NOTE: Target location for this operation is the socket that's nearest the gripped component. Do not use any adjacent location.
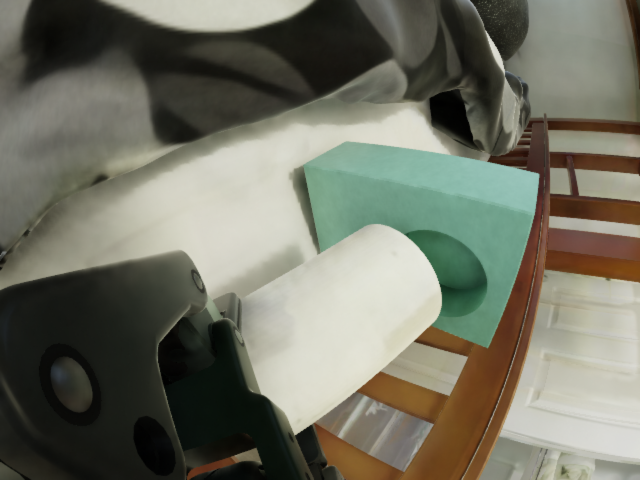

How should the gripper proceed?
Tilt the gripped component's rear end 13° right and 5° towards the camera, pivoting on its leading end. Shift the gripped component 19 mm right and 4 mm away from the camera. Then guide it straight in.
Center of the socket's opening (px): (435, 277)
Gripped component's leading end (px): (394, 277)
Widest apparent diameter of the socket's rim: 107 px
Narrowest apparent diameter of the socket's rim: 77 px
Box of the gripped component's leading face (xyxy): [355, 223, 442, 325]
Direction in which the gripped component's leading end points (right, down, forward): [0.79, -0.44, 0.42]
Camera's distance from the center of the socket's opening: 17.4 cm

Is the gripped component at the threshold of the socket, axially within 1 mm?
No
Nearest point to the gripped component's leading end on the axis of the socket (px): (420, 301)
